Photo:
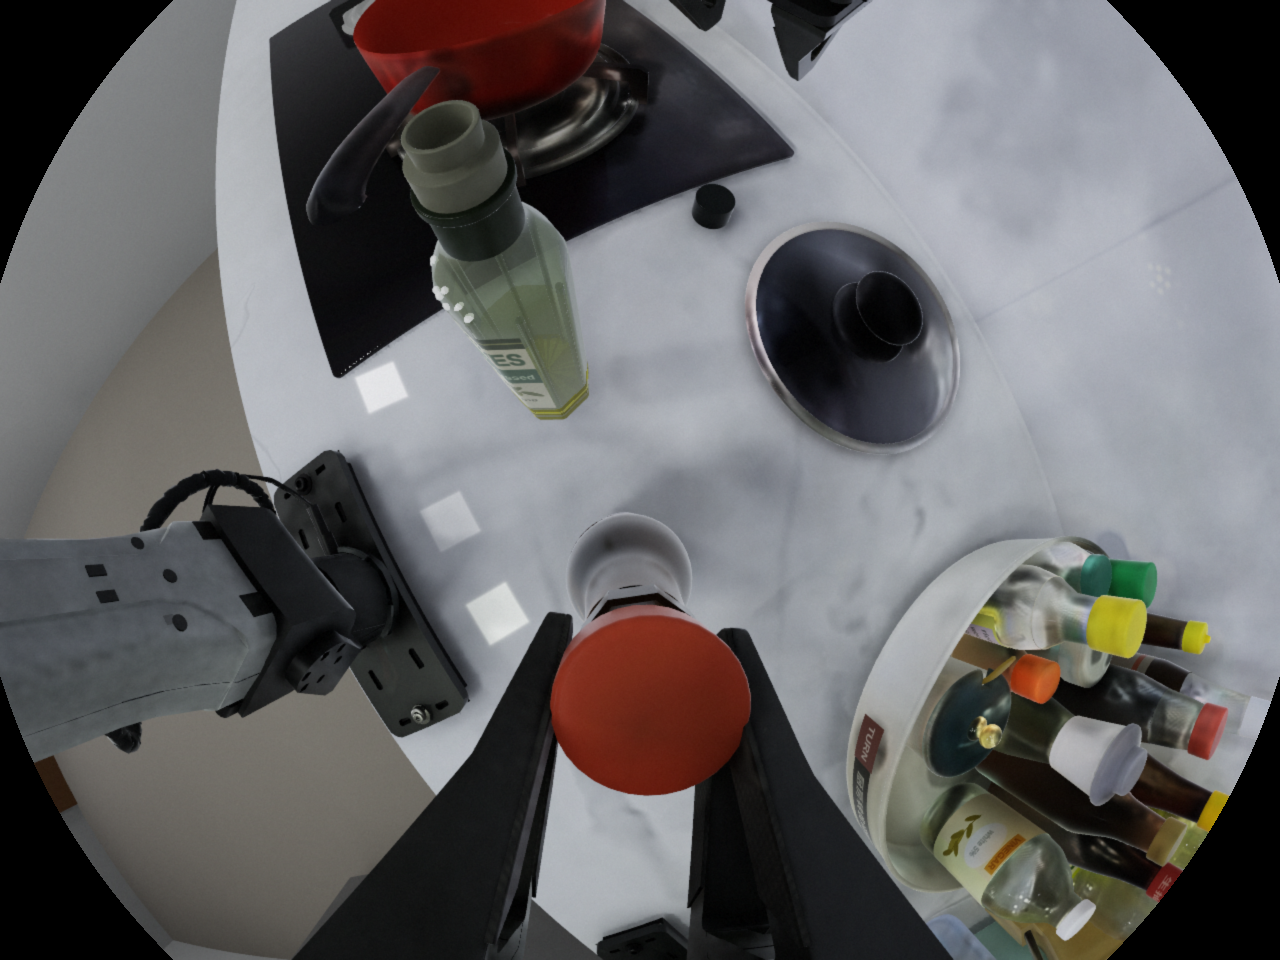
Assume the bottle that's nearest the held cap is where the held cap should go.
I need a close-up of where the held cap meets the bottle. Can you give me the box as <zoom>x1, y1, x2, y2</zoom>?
<zoom>500, 540, 760, 800</zoom>
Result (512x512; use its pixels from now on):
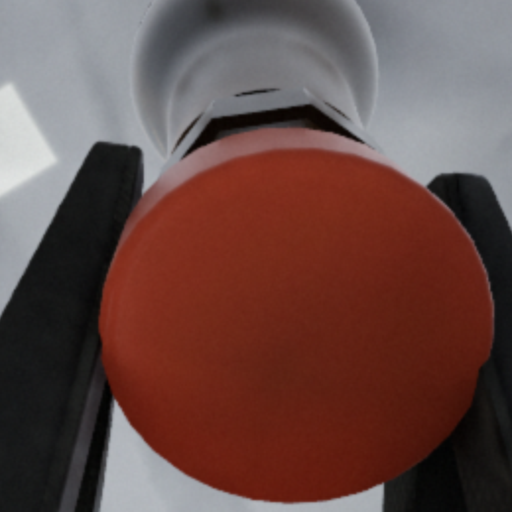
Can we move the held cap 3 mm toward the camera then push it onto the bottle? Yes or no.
No. Tilt the held cap's tail end 3 deg left and 3 deg away from the camera, pivoting on its leading end. Then make that move, and push it straight on.
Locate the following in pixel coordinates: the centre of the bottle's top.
(278, 223)
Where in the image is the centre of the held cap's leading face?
(285, 287)
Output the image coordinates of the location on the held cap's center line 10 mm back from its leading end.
(298, 326)
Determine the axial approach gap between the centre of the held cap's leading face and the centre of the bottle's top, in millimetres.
11 mm
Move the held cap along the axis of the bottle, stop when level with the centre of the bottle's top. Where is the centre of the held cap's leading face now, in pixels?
(278, 248)
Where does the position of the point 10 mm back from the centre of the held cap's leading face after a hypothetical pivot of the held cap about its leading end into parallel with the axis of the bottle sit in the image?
(292, 333)
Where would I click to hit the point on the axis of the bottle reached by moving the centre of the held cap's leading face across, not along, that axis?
(285, 260)
